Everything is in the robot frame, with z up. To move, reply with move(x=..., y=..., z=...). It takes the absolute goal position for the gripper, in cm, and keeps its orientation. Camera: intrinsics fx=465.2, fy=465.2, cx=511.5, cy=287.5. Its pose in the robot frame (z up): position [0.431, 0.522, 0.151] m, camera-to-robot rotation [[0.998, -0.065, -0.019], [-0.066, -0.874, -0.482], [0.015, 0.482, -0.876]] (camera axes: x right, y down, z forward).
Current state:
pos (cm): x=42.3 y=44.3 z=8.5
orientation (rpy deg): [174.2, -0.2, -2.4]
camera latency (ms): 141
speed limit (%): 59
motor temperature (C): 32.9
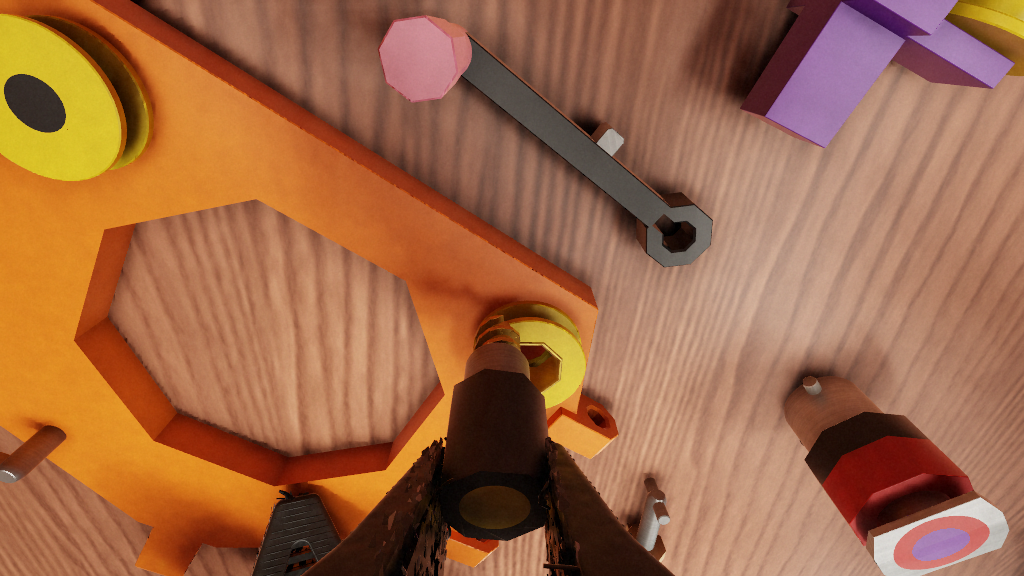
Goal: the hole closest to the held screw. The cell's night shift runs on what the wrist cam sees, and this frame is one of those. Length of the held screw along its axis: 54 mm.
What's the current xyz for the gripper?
x=42.3 y=44.3 z=8.5
